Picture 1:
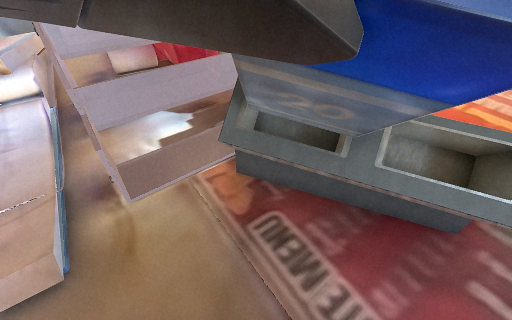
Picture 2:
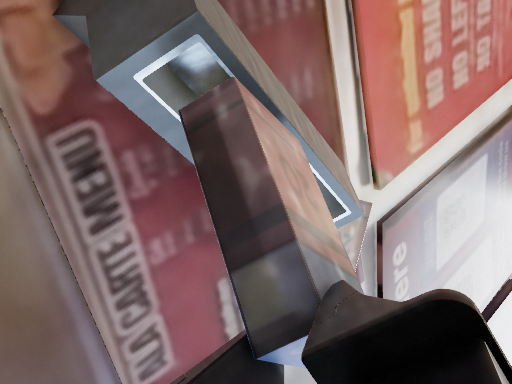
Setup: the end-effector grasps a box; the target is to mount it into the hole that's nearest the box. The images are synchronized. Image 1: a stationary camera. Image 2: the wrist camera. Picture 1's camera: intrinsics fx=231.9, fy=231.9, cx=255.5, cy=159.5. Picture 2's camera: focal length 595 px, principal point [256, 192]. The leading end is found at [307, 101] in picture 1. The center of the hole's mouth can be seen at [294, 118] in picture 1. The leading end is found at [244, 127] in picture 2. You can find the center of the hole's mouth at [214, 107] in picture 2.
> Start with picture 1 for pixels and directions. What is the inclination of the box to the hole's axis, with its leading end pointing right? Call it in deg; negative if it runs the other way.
-8.2

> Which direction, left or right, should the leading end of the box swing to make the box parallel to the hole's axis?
Right

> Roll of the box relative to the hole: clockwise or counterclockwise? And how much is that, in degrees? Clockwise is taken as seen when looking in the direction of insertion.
Counterclockwise, 0.8°

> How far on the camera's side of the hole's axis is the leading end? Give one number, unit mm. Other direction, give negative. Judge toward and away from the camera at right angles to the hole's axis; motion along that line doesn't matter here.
-5.2

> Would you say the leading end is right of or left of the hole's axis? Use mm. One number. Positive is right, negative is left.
6.5

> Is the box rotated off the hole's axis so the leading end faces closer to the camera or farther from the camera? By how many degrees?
Farther, 3.5°

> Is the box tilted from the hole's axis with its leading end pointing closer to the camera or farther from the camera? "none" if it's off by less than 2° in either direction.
Farther
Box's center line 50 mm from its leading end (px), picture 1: [339, 50]
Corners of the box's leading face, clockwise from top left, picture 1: [260, 64], [368, 93], [356, 138], [247, 108]
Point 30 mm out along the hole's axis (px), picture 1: [292, 99]
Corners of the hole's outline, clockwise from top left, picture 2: [140, 80], [199, 41], [277, 131], [227, 160]
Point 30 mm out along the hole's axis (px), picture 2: [232, 167]
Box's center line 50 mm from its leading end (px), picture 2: [289, 248]
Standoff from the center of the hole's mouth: 12.0 mm
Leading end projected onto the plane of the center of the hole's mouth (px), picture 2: [236, 105]
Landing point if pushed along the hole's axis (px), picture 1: [306, 108]
